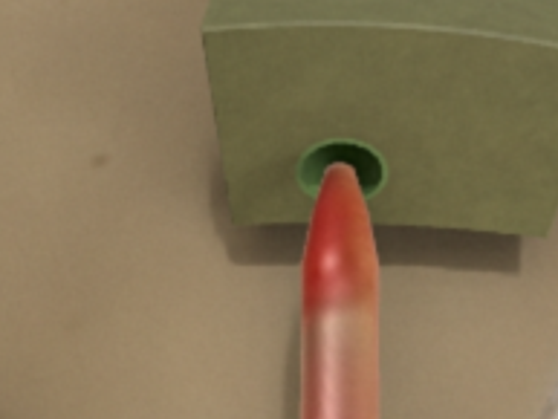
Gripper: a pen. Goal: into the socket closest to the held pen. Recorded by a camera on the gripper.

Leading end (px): (339, 172)
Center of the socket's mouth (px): (341, 173)
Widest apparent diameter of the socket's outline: 82 px
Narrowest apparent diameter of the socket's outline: 58 px
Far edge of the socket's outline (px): (341, 201)
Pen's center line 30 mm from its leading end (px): (340, 333)
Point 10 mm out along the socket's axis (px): (342, 210)
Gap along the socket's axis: 8 mm
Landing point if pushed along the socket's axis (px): (339, 143)
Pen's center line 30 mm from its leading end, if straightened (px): (340, 315)
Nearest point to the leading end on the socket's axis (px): (342, 202)

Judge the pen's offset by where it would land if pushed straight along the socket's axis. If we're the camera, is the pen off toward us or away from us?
toward us

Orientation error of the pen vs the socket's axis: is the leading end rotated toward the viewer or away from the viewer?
Toward
